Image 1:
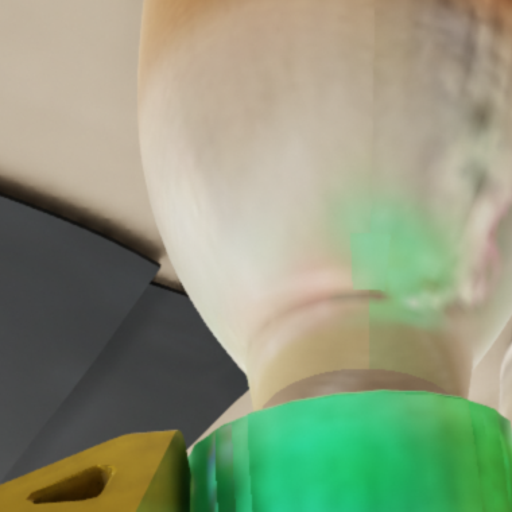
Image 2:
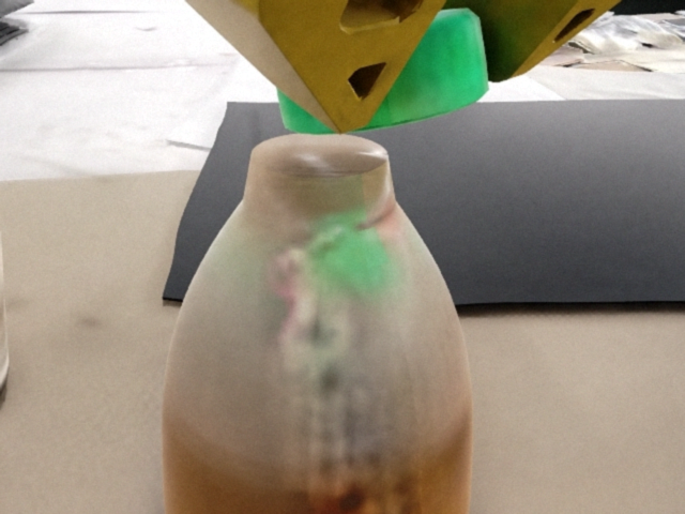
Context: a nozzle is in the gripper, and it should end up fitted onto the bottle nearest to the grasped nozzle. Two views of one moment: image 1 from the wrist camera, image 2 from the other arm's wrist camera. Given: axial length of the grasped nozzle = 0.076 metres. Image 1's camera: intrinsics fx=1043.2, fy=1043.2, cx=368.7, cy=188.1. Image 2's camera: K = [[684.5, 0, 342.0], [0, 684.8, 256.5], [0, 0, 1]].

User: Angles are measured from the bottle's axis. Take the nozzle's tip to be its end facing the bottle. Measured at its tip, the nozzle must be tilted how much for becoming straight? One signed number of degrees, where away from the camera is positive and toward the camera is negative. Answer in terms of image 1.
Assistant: +12.5°
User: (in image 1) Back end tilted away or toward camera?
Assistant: away
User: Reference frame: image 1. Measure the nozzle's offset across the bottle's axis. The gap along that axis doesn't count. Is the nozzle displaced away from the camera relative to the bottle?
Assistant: No
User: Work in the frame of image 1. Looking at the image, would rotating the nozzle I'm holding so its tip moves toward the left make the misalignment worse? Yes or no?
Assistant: Yes
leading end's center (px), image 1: [351, 446]
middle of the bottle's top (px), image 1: [360, 428]
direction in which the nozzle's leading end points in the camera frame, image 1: [-0.10, -0.85, 0.52]
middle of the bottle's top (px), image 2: [319, 153]
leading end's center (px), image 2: [385, 109]
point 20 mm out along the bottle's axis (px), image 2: [320, 35]
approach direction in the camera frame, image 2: [-0.02, 0.89, 0.46]
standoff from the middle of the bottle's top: 10.9 mm
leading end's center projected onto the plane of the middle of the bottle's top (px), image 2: [381, 175]
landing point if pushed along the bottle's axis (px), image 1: [350, 354]
